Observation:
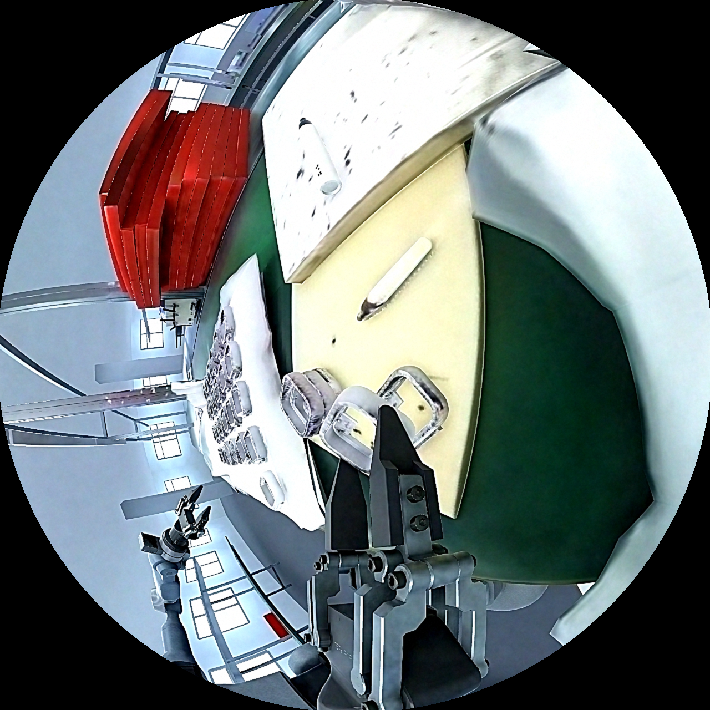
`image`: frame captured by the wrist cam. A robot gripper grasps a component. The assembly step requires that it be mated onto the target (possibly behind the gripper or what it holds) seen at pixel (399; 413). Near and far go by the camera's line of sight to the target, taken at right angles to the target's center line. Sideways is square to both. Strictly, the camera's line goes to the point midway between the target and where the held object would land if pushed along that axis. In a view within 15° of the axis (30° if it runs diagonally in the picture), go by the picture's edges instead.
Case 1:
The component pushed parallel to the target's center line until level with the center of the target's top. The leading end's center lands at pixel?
[397, 415]
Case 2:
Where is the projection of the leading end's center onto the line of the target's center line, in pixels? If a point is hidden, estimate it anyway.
[369, 425]
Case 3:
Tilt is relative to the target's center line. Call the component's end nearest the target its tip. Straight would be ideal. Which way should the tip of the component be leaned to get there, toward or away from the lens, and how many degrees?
Toward the lens, 2°
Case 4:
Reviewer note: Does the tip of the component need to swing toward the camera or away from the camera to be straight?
The tip needs to swing 2° toward the camera.
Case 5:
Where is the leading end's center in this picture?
[368, 427]
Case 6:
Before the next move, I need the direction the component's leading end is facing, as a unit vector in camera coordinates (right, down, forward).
[0.47, -0.46, 0.75]
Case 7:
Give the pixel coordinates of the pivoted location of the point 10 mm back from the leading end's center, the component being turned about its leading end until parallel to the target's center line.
[354, 433]
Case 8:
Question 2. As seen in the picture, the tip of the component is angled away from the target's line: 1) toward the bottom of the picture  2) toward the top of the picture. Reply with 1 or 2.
2
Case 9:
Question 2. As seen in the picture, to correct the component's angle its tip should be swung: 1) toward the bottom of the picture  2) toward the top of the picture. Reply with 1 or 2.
1
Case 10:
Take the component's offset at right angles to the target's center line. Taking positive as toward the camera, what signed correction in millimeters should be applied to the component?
+2.1 mm
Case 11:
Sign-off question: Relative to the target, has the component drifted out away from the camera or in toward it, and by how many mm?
Out away from the camera, 2.1 mm
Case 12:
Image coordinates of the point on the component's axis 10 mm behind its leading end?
[359, 440]
